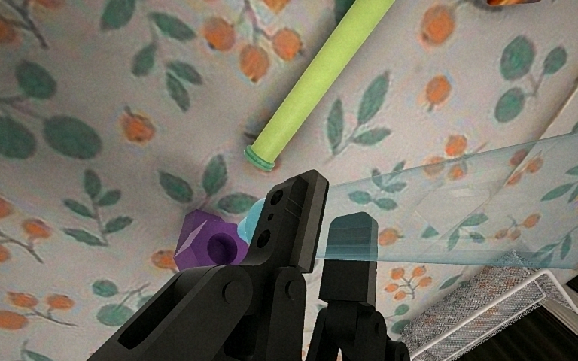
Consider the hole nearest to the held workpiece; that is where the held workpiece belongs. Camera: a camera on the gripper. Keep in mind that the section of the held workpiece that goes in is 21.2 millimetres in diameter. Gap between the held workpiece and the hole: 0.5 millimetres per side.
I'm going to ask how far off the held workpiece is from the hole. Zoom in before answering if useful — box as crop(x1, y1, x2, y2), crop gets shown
crop(150, 110, 360, 320)
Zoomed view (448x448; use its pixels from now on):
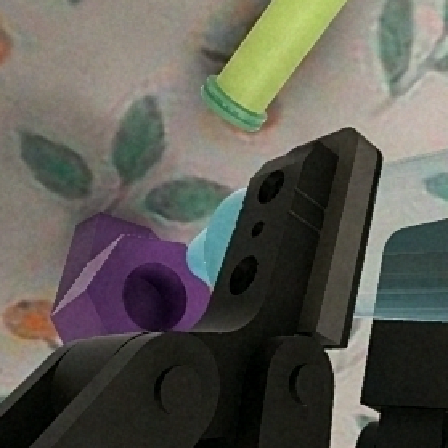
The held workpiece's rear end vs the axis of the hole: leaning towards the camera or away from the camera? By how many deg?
Towards, 8°
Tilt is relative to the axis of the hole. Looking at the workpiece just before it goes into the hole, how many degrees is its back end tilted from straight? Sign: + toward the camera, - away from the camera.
+8°
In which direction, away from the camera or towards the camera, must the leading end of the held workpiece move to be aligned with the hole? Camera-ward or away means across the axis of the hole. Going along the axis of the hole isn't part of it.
Away
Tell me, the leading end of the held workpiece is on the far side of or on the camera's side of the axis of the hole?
Camera's side
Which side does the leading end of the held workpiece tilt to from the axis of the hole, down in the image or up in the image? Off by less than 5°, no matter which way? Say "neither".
Up
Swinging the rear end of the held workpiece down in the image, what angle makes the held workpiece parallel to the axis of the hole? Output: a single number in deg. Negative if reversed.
-14
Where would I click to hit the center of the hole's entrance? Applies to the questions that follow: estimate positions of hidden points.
[155, 296]
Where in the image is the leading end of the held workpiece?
[203, 256]
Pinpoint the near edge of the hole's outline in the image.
[127, 314]
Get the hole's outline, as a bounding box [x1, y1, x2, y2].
[122, 262, 187, 332]
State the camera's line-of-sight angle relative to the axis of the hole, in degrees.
31°
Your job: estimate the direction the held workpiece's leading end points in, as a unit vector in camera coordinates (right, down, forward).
[-0.65, 0.19, 0.73]
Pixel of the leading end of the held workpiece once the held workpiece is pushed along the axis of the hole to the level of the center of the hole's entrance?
[146, 292]
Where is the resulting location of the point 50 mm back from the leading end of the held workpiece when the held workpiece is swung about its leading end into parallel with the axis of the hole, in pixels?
[320, 181]
